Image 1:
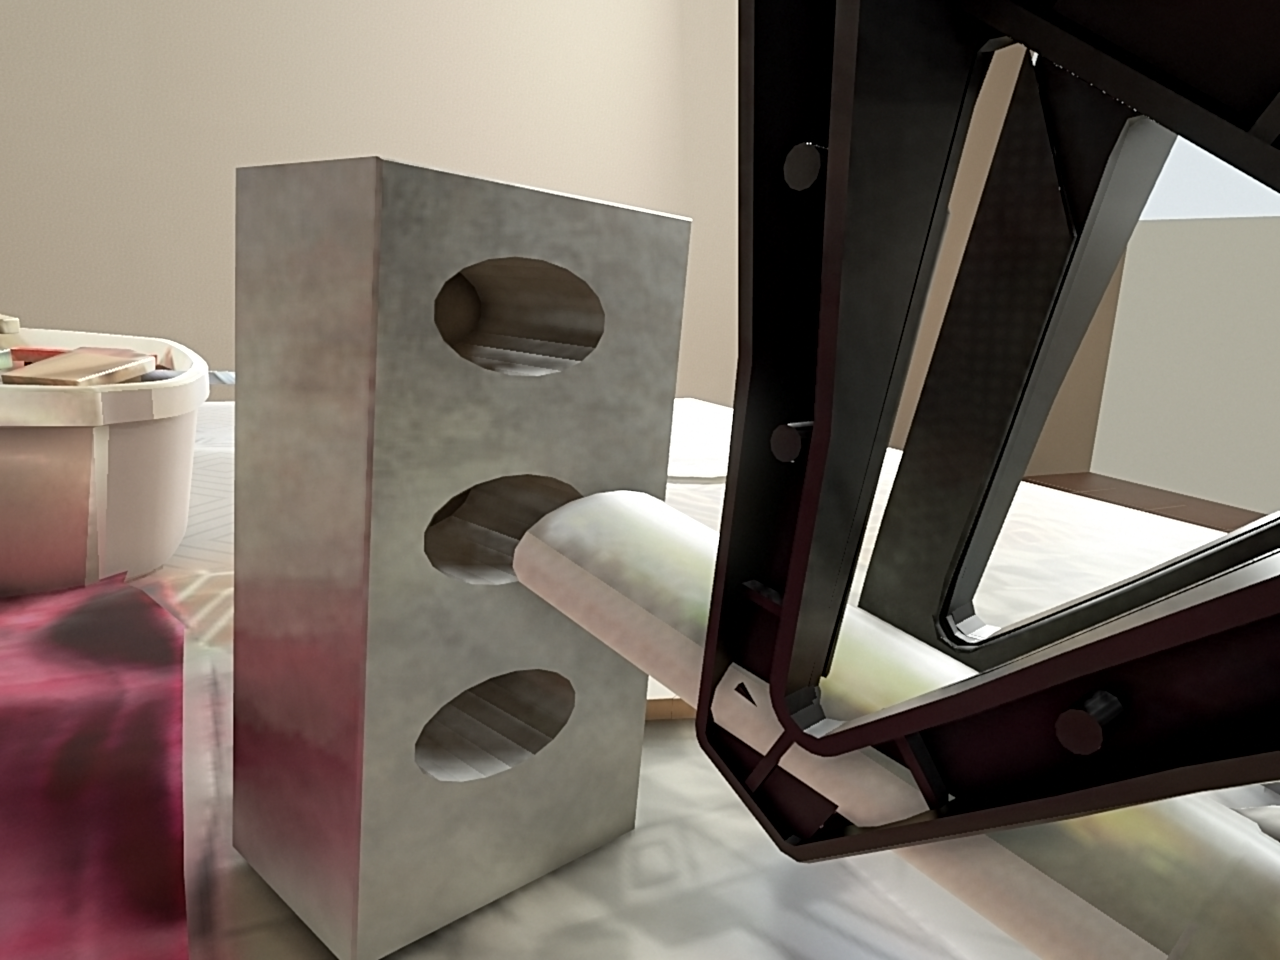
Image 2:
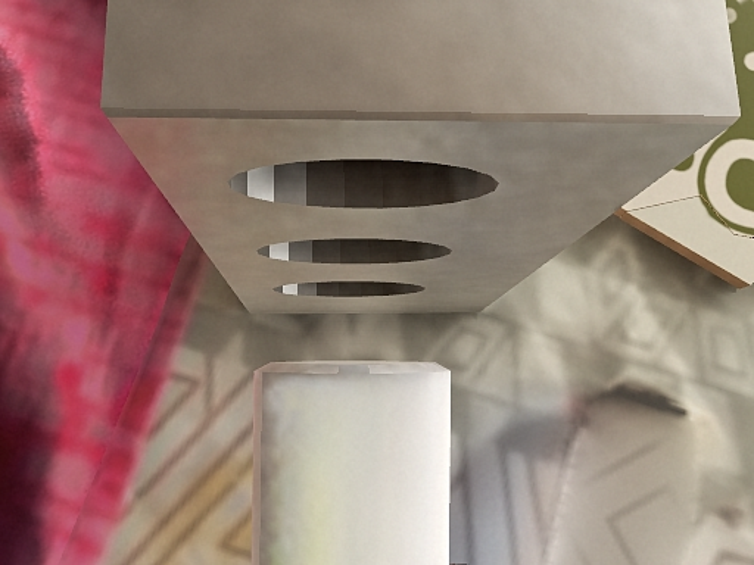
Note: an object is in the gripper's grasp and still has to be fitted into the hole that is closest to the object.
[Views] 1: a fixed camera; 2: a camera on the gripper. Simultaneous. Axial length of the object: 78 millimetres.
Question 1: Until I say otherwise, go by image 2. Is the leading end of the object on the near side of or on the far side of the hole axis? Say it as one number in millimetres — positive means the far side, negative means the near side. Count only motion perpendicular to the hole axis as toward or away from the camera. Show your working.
Image 2: leading end at (353, 360), hole at (355, 252)
Image 1: leading end at (593, 539), hole at (513, 529)
Let g be the gap along the axis, d the offset away from image 2's camera, and s the offset to the right in image 2
s ≈ -0.4 mm
In image 2 it looks 13.9 mm out along the axis: 0.97 g + 0.25 d = 13.9
In image 1 it looks -2.0 mm across the axis (down is positive): 0.91 d - 0.4 s = -2.0
Solving: g = 14.9 mm, d = -2.4 mm
=> -2.4
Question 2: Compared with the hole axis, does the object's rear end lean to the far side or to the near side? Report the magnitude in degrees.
far side, 10 degrees
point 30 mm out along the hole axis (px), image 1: (694, 594)
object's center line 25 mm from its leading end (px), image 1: (761, 643)
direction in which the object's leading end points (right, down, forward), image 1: [-0.68, -0.36, 0.63]
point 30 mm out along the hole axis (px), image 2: (358, 480)
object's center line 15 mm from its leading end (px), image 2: (352, 477)
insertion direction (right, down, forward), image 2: [-0.02, -0.98, 0.20]
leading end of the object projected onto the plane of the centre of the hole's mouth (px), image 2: (352, 247)
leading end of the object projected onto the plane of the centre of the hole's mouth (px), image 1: (511, 511)
